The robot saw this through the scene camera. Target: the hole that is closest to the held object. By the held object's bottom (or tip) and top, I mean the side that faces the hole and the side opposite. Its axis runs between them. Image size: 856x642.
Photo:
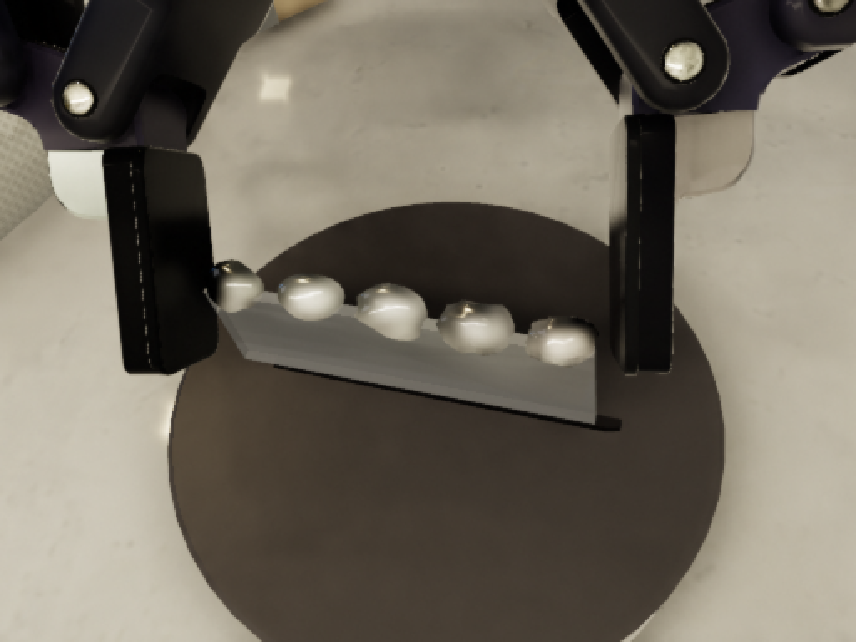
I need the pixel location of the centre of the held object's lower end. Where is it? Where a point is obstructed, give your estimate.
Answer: (413, 385)
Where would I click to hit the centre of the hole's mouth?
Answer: (439, 391)
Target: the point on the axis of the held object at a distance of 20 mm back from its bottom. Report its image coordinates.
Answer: (403, 344)
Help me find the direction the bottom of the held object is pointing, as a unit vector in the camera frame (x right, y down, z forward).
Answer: [0.08, 0.47, 0.88]
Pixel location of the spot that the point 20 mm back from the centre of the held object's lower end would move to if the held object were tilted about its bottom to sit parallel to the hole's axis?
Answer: (405, 331)
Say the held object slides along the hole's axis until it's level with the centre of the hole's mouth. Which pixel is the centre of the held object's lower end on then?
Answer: (415, 395)
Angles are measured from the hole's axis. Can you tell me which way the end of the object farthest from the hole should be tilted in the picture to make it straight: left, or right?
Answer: Right
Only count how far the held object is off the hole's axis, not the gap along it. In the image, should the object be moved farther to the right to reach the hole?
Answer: Yes
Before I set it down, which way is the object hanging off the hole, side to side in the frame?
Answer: Left
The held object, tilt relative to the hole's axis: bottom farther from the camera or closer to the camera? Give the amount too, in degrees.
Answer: 8° farther
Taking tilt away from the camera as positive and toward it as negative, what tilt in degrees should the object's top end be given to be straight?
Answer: +8°
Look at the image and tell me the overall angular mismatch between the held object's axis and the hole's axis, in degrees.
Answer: 8
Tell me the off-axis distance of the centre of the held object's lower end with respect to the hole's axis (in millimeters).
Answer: 5.4
